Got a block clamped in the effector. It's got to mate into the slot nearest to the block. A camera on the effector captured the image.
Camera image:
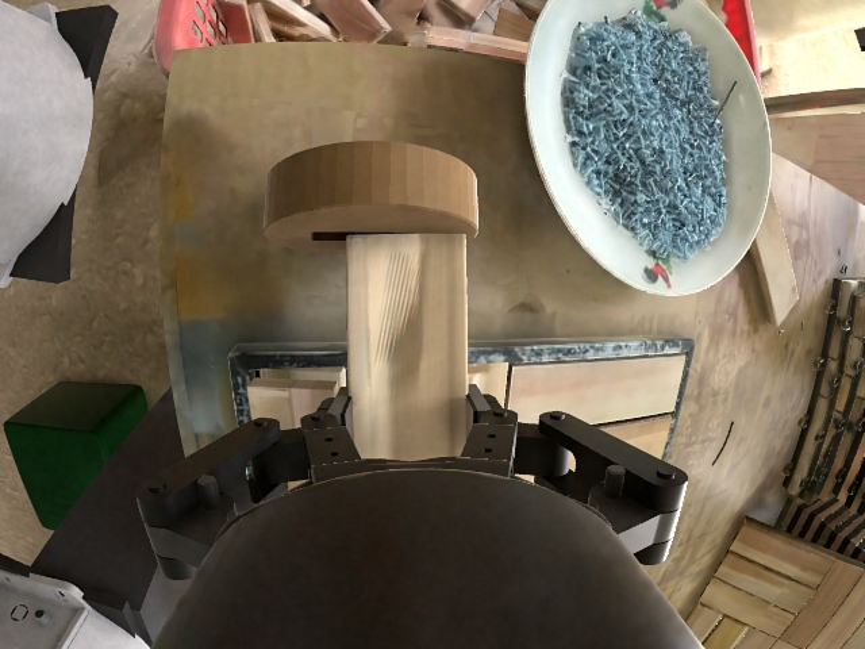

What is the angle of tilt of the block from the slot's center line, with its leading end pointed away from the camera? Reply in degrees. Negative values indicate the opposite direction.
-2

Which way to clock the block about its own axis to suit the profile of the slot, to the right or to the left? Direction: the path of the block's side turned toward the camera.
Right

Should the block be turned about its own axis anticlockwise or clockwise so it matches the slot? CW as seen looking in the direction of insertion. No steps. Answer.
Clockwise

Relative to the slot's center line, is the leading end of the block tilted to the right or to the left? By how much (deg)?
0°

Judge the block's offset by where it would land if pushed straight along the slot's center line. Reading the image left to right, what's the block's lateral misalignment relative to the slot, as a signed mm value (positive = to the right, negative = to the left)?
+14.2 mm

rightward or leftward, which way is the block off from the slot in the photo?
rightward
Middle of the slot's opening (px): (370, 236)
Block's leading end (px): (406, 236)
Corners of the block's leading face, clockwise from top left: (345, 234), (466, 232), (462, 239), (350, 241)
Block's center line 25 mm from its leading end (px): (406, 298)
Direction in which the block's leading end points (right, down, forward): [-0.02, -1.00, -0.01]

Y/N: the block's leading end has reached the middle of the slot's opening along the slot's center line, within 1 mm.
Yes
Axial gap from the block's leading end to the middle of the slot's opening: 0.2 mm
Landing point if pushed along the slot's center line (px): (405, 236)
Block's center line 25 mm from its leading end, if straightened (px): (406, 298)
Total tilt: 2°
